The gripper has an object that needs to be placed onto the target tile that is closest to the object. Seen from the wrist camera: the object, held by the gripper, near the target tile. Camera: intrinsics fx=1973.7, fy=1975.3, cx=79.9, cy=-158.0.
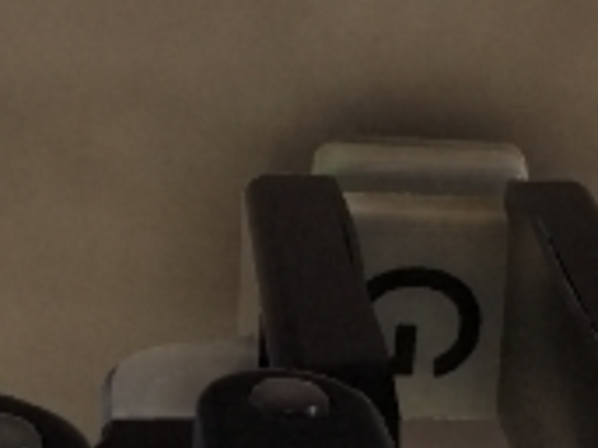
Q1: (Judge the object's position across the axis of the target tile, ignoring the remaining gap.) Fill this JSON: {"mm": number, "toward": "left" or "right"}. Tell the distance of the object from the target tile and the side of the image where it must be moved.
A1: {"mm": 2.1, "toward": "right"}

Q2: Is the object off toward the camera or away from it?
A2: toward
